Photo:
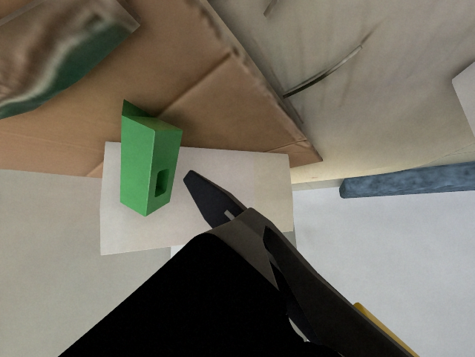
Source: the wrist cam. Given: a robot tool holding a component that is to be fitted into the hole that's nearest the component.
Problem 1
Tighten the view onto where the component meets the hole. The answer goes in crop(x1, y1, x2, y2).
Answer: crop(140, 110, 280, 250)
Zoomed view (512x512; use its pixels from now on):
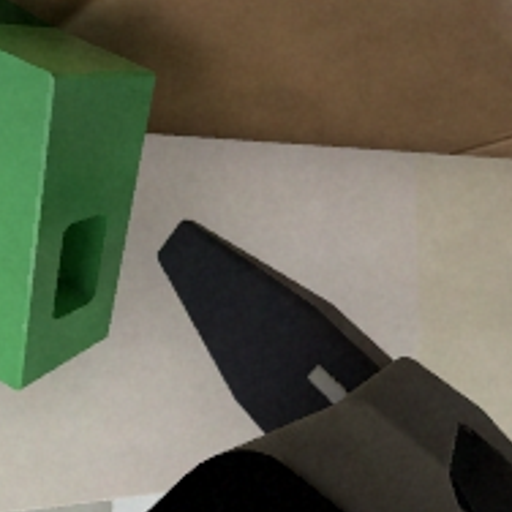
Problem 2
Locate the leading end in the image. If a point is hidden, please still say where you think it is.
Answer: (172, 236)
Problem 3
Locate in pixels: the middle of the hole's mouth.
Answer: (80, 266)
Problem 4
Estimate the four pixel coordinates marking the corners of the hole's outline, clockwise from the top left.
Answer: (64, 225), (109, 211), (94, 300), (51, 322)
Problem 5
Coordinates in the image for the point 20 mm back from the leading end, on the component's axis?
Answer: (256, 322)
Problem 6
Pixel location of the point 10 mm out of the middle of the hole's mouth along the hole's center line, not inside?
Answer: (137, 296)
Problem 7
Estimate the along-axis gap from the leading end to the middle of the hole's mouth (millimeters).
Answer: 6.6 mm
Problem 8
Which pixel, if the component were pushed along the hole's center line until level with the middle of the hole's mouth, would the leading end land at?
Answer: (137, 219)
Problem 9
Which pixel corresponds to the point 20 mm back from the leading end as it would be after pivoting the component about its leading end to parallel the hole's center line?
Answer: (281, 290)
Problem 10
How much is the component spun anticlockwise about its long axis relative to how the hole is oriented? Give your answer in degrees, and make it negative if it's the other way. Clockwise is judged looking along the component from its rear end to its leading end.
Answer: -16
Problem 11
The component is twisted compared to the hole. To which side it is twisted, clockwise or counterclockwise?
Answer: Clockwise
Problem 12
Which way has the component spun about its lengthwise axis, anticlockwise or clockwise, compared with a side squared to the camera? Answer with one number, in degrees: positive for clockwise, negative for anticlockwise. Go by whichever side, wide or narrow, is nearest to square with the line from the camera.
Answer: -24
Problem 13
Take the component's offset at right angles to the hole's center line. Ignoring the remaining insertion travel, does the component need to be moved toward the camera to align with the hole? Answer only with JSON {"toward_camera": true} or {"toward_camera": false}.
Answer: {"toward_camera": true}
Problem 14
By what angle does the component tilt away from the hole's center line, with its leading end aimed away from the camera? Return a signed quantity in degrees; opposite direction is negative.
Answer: 2
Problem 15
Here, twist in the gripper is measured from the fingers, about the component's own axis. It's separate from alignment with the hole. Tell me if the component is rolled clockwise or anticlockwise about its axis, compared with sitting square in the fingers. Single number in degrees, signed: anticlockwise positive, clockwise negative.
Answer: -3
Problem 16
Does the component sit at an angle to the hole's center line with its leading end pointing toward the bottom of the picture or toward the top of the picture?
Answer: up
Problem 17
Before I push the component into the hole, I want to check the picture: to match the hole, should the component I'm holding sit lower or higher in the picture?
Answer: lower
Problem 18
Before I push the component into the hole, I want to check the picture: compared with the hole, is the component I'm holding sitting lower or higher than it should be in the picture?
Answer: higher
